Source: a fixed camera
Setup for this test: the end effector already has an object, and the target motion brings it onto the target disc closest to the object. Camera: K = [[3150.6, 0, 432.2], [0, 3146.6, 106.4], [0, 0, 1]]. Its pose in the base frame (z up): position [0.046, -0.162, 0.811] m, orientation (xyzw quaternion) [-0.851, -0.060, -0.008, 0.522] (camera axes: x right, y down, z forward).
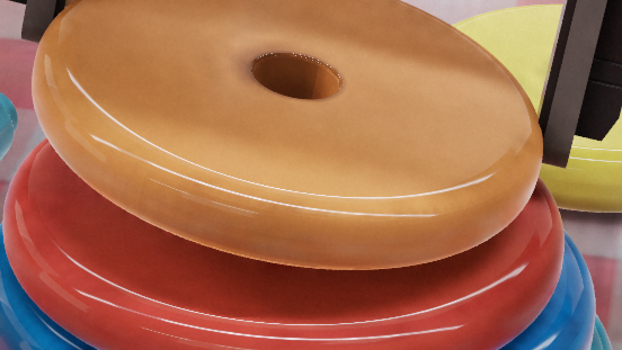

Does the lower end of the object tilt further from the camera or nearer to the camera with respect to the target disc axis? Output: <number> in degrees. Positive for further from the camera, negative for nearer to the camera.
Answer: 2

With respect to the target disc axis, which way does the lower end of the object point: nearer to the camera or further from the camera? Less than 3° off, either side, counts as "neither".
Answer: neither

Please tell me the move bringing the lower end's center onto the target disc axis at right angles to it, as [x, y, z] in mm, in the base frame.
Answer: [1.2, 1.1, 0.0]

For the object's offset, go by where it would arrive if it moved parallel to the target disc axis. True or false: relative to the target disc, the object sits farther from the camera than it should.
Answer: False

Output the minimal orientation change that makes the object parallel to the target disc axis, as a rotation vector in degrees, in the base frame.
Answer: [-1, -8, 0]

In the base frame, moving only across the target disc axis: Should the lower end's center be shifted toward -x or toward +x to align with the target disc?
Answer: +x

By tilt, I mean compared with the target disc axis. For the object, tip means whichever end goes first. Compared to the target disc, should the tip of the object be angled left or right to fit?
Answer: Right.

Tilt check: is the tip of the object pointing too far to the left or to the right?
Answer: left

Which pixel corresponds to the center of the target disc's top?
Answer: [287, 193]

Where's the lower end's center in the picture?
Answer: [282, 140]

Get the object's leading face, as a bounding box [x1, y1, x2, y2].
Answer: [37, 20, 522, 277]

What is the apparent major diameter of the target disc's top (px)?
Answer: 539 px

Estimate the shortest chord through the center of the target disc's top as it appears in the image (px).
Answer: 260 px

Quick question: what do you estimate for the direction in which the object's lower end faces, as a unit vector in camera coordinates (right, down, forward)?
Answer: [-0.20, 0.86, 0.47]

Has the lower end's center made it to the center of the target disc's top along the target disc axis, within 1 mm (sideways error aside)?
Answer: no

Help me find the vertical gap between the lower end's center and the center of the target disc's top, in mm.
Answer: 10.9 mm

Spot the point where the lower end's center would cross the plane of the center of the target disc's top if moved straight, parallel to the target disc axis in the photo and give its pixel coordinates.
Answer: [279, 196]
